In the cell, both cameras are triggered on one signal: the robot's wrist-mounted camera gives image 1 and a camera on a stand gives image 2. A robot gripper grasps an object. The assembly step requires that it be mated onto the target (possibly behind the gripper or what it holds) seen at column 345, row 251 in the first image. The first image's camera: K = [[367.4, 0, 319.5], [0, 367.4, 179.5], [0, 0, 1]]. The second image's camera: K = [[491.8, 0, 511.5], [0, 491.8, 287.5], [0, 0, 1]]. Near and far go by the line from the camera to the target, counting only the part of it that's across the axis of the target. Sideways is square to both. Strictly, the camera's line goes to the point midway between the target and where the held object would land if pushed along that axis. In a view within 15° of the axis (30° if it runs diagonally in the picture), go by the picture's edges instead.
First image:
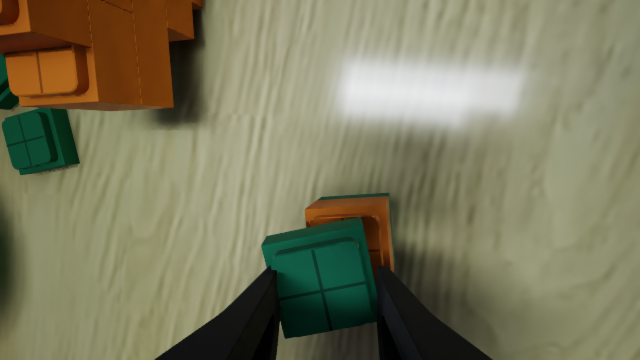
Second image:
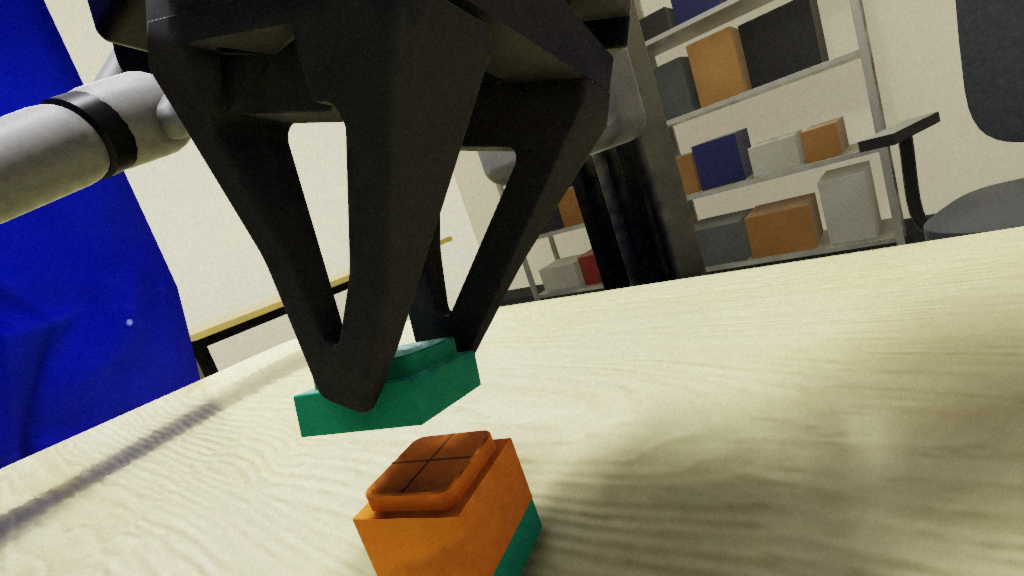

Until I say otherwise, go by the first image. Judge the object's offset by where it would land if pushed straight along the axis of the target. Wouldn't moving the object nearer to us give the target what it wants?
Yes
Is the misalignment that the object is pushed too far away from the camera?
Yes
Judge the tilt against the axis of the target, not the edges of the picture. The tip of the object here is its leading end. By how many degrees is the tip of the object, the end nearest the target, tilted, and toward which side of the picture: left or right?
11° to the left
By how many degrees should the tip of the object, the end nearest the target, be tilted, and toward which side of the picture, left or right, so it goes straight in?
11° to the right
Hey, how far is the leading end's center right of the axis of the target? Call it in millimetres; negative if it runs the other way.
-3.3
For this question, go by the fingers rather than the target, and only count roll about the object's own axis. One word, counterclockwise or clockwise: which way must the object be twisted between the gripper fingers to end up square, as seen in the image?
clockwise
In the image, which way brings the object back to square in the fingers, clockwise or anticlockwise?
clockwise
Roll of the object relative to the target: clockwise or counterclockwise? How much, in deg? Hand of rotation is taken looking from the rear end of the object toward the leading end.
counterclockwise, 6°
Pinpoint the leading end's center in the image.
(323, 271)
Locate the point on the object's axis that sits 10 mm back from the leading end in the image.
(322, 284)
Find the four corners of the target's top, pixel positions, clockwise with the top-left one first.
(307, 218), (378, 214), (384, 285), (314, 285)
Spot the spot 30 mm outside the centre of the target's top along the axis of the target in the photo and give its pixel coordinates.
(328, 283)
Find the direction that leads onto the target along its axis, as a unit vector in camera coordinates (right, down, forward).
[0.23, -0.13, 0.96]
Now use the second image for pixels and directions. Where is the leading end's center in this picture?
(398, 408)
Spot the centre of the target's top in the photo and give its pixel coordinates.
(429, 460)
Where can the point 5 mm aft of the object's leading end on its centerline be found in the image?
(394, 389)
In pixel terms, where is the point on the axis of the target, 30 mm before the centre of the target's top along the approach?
(387, 355)
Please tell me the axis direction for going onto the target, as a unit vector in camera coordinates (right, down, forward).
[0.32, 0.93, 0.17]
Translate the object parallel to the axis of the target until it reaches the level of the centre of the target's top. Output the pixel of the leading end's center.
(423, 470)
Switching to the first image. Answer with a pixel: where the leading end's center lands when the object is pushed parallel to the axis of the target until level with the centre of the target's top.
(333, 254)
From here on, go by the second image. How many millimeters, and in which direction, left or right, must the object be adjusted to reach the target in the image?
2.4 mm, right
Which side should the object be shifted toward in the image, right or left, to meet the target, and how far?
Right, 2.4 mm
